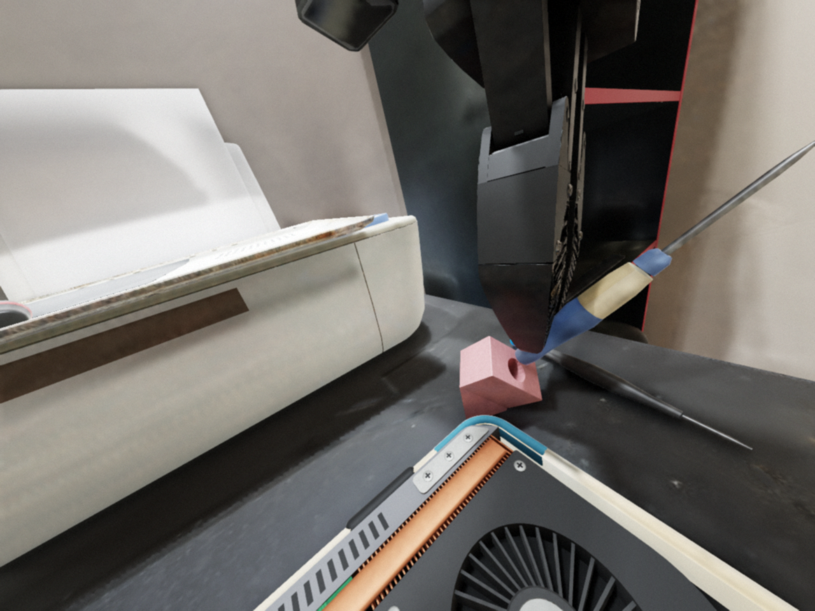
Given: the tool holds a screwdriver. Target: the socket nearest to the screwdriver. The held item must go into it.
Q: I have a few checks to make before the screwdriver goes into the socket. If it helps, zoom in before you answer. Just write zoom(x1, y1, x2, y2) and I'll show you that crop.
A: zoom(480, 310, 600, 430)
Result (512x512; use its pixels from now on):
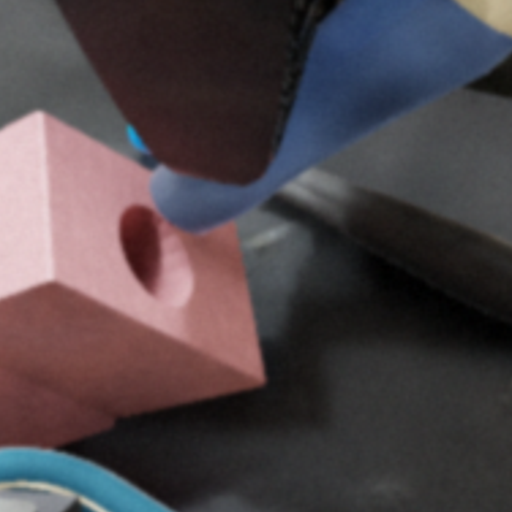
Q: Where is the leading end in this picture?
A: [168, 210]
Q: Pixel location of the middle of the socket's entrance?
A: [156, 254]
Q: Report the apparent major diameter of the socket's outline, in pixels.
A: 112
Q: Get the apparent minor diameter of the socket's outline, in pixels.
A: 57
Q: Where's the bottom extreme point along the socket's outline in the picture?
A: [182, 305]
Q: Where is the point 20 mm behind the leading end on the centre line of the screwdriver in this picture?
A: [288, 123]
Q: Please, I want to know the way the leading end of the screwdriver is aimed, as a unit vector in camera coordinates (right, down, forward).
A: [-0.40, 0.65, 0.64]
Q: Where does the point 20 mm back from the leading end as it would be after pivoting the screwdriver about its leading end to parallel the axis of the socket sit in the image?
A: [315, 154]
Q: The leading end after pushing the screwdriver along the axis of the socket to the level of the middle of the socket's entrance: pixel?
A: [158, 214]
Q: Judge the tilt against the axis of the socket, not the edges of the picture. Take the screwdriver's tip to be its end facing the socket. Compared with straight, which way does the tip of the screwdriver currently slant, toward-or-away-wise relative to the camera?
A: Away from the camera
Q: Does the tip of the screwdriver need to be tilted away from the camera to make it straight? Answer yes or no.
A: no
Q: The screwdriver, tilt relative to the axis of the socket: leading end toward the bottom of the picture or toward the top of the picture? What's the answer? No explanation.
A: down
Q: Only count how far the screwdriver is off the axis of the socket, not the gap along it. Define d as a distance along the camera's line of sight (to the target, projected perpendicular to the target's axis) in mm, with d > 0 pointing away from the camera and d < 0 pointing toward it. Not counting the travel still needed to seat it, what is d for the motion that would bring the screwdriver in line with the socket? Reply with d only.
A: -4.7
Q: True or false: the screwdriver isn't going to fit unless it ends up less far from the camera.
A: True
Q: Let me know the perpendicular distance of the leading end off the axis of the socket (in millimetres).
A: 6.4
